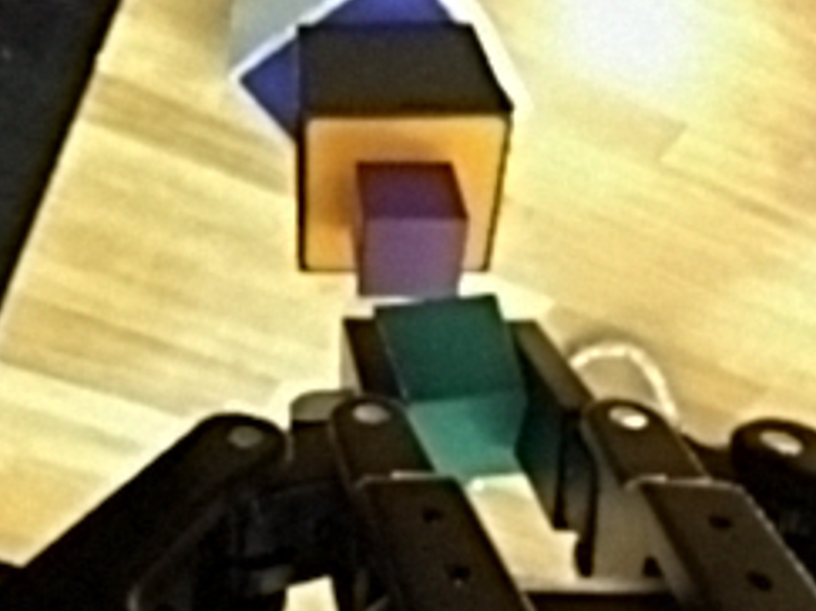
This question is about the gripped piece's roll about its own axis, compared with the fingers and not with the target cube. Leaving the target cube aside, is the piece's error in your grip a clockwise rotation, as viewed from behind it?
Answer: No
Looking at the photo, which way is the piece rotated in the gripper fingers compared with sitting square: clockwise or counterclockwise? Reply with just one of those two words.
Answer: counterclockwise
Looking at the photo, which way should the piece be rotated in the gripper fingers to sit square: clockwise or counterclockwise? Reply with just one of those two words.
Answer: clockwise
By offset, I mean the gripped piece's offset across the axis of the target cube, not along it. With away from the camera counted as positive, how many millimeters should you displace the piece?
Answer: 1.8 mm
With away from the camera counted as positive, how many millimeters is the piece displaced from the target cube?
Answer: -1.8 mm
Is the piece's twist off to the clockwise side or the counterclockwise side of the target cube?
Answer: counterclockwise
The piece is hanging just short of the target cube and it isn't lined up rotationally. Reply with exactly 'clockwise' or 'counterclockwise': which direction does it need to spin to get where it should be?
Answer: clockwise
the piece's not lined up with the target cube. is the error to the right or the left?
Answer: to the right
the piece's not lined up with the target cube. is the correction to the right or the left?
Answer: to the left
